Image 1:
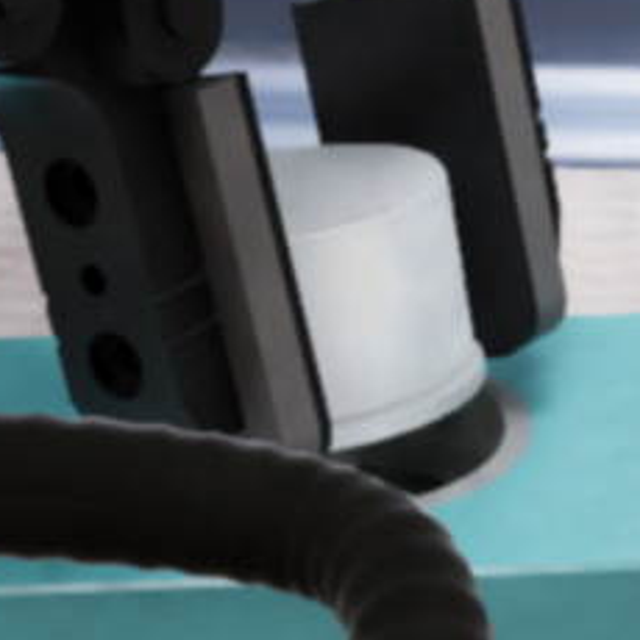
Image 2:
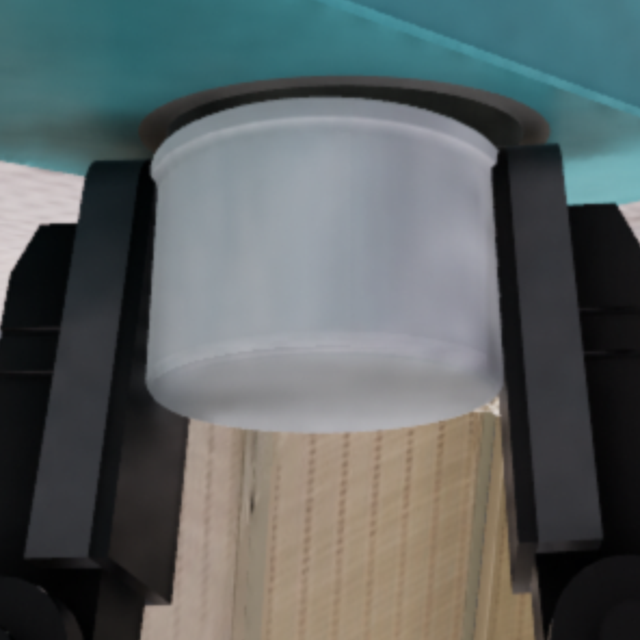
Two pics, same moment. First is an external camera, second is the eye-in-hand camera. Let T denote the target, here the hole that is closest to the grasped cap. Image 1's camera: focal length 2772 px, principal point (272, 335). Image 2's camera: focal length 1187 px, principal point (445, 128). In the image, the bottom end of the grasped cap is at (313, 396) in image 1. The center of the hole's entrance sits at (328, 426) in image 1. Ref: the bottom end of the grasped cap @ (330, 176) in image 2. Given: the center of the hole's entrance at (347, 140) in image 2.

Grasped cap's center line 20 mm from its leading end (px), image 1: (281, 202)
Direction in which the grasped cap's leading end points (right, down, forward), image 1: [0.16, 0.94, 0.29]
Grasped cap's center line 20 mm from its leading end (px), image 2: (328, 380)
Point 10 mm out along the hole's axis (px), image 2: (347, 240)
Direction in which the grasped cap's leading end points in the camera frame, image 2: [-0.03, -0.90, 0.44]
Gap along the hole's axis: 4 mm
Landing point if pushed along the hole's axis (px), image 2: (330, 139)
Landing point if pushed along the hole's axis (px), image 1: (314, 430)
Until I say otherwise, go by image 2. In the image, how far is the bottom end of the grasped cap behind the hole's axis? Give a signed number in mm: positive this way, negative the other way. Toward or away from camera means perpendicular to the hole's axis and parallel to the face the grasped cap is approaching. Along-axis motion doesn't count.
0
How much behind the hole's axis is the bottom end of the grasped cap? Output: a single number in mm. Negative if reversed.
0
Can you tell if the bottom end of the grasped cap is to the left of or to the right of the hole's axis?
Left
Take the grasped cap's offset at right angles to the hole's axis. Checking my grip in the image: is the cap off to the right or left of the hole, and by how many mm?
Left, 2 mm
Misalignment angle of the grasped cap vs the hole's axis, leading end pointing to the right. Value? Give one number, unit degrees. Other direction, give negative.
0
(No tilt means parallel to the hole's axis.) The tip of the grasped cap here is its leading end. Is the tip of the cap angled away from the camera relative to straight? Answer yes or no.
yes
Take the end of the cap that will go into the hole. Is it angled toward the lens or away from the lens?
Away from the lens
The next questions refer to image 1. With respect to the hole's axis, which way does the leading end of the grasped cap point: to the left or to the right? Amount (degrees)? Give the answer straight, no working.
Right, 7°
